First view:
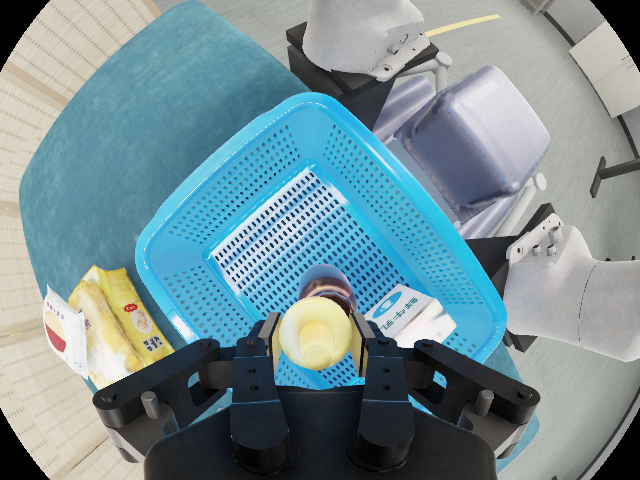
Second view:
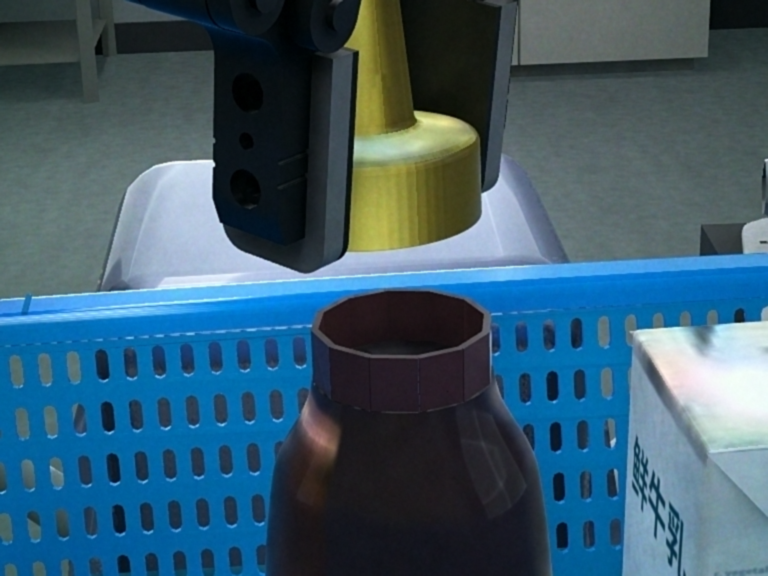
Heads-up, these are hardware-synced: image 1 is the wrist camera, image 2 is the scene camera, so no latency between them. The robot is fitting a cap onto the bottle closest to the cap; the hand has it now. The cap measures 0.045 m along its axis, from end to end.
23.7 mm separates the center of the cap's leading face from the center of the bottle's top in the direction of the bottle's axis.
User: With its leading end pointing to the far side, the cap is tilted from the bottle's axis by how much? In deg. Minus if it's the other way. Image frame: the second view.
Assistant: -2

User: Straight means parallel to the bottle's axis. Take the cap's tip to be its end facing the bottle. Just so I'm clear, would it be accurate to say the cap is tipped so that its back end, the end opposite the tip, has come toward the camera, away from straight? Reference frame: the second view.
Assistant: No

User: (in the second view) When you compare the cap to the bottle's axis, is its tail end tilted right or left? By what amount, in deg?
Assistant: 1 deg left

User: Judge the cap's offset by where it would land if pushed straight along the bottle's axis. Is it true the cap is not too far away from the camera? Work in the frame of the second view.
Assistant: Yes

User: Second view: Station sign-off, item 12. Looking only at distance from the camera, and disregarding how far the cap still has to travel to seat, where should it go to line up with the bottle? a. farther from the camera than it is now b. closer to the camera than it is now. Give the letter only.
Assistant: a

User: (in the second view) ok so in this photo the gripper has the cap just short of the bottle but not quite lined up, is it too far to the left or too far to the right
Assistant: too far to the left

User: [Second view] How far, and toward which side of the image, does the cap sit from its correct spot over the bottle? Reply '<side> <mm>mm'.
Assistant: left 5.4mm
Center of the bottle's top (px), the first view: (329, 318)
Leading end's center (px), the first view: (315, 329)
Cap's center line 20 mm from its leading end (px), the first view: (316, 340)
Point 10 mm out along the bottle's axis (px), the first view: (330, 322)
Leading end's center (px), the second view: (369, 217)
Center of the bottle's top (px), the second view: (401, 321)
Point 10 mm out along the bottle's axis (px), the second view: (400, 271)
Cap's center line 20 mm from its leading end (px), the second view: (363, 107)
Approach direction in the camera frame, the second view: [0.03, 0.93, 0.37]
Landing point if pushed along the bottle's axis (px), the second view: (373, 339)
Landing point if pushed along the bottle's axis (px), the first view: (315, 318)

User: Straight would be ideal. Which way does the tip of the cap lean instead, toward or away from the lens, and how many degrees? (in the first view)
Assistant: Away from the lens, 2°

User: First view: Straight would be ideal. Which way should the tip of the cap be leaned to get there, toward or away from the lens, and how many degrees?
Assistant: Toward the lens, 2°
